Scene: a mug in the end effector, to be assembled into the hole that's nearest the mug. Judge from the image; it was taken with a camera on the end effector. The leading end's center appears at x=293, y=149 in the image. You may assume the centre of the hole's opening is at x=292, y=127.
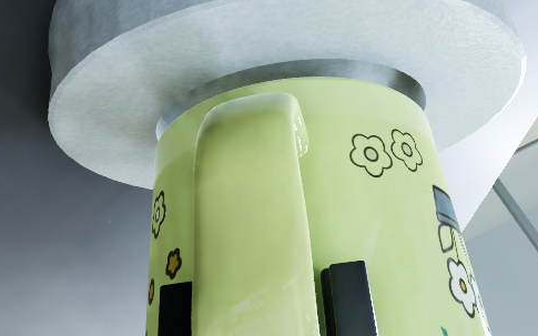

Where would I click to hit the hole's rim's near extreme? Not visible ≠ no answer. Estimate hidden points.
x=284, y=61
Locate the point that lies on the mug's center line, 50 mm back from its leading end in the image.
x=313, y=323
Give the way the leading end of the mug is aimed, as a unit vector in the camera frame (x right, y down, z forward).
[-0.10, -0.82, 0.56]
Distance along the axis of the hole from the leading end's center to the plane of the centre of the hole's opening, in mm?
10 mm
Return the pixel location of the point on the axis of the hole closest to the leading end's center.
x=296, y=155
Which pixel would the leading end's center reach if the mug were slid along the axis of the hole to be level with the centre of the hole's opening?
x=289, y=120
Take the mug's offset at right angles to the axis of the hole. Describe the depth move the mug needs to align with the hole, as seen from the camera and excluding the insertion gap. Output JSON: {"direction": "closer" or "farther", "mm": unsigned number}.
{"direction": "farther", "mm": 6}
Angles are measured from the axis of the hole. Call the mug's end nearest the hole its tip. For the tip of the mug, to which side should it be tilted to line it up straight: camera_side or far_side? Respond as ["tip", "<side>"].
["tip", "camera_side"]
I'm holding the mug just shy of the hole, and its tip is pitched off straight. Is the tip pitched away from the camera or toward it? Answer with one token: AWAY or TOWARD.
AWAY
